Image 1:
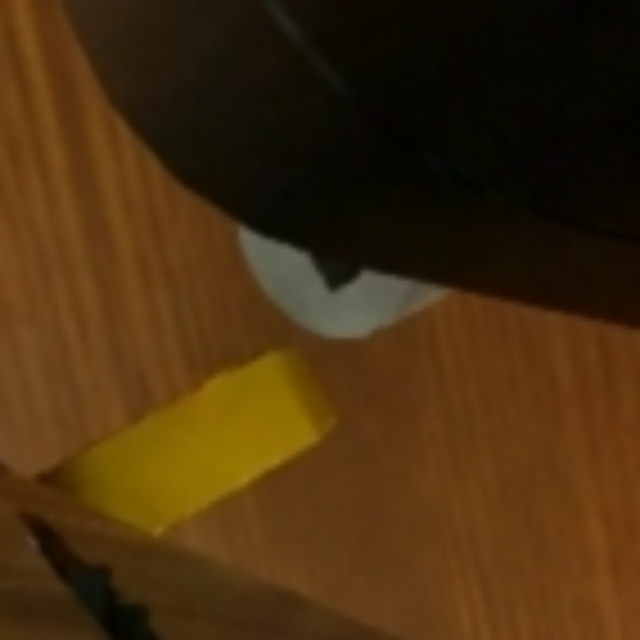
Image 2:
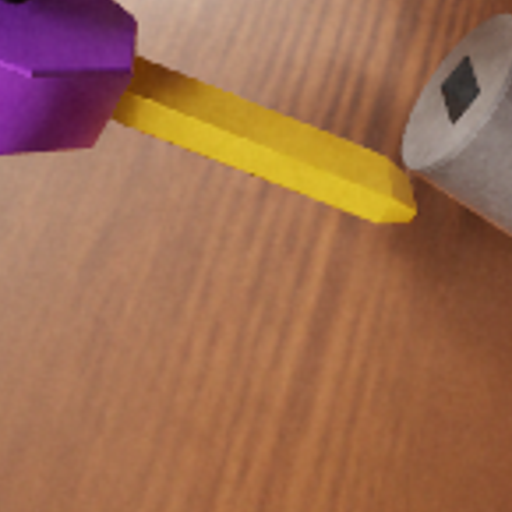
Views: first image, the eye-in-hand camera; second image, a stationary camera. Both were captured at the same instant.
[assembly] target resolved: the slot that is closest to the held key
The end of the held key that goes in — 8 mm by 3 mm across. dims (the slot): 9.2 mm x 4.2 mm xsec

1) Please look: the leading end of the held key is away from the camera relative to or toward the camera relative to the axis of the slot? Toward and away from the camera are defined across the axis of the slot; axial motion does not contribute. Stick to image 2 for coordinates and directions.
toward

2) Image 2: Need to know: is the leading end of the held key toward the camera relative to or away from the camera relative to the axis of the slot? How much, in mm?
toward, 6.7 mm

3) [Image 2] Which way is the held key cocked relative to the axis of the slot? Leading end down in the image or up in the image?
up

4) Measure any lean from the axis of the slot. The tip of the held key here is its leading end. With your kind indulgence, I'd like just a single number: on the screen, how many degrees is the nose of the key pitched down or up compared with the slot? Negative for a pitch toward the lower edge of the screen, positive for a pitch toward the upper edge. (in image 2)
+10°

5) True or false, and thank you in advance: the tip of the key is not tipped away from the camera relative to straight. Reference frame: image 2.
True

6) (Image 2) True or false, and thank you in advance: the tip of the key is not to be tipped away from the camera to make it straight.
False
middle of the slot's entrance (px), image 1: [317, 232]
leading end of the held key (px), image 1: [314, 383]
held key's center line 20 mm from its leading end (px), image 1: [110, 497]
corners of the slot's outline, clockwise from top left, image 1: [272, 191], [303, 168], [364, 274], [331, 295]
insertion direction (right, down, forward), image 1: [0.73, -0.34, 0.59]
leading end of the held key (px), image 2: [411, 200]
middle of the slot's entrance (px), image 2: [459, 89]
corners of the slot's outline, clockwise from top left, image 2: [467, 53], [480, 93], [451, 127], [440, 85]
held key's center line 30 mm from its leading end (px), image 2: [87, 72]
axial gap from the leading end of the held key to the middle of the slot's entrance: 0.5 mm
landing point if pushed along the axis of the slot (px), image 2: [415, 203]
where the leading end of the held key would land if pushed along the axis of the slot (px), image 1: [318, 380]
